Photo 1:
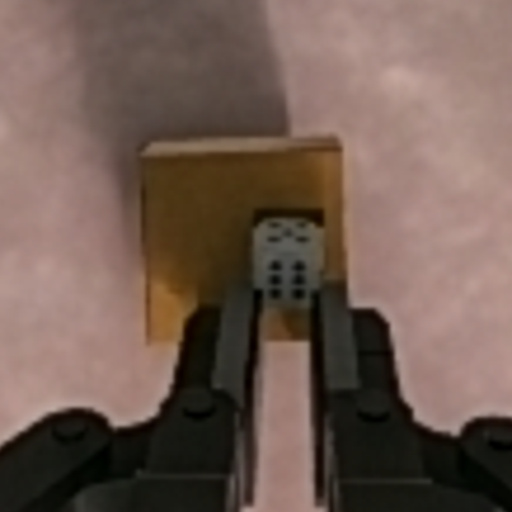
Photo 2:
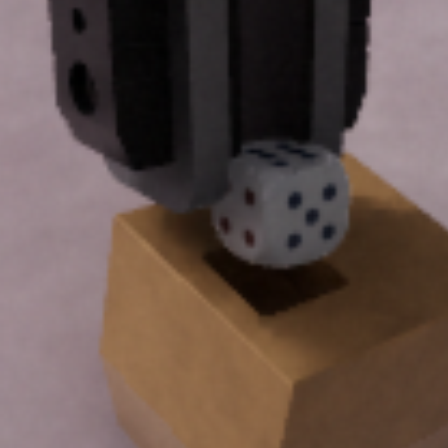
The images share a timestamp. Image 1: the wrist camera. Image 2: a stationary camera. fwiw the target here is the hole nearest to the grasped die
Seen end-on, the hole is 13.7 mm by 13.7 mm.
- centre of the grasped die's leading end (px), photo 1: [288, 248]
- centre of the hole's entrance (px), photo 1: [288, 243]
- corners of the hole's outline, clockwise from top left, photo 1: [251, 208], [323, 206], [325, 277], [254, 280]
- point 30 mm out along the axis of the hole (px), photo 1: [290, 279]
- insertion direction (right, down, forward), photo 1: [0.02, -0.09, 1.00]
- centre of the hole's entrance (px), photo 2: [276, 270]
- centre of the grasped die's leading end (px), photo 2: [280, 247]
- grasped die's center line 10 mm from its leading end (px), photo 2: [281, 172]
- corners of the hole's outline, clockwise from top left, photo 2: [198, 256], [286, 227], [352, 284], [264, 318]
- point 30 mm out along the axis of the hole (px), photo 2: [317, 63]
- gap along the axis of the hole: 3 mm
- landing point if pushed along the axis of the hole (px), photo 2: [276, 269]
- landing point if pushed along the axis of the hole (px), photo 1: [288, 244]

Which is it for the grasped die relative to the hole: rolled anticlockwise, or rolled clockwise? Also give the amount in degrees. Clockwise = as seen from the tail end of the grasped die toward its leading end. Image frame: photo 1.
3.2° clockwise

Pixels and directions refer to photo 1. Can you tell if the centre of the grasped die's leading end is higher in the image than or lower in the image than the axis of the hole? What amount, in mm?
0 mm

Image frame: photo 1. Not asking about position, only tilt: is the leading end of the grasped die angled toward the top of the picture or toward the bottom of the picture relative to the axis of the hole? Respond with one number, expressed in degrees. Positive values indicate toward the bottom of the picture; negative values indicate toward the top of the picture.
-15.6

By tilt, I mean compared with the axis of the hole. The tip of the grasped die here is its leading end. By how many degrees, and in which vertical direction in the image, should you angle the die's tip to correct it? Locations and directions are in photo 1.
15.6° down

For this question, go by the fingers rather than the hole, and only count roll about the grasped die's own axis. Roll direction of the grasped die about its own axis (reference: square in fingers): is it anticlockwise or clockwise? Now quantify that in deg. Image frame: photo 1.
0.5° clockwise

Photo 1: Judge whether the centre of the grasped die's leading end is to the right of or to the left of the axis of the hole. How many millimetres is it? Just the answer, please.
0 mm

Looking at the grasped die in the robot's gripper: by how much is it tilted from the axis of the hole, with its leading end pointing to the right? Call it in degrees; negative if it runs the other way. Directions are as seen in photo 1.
1.3
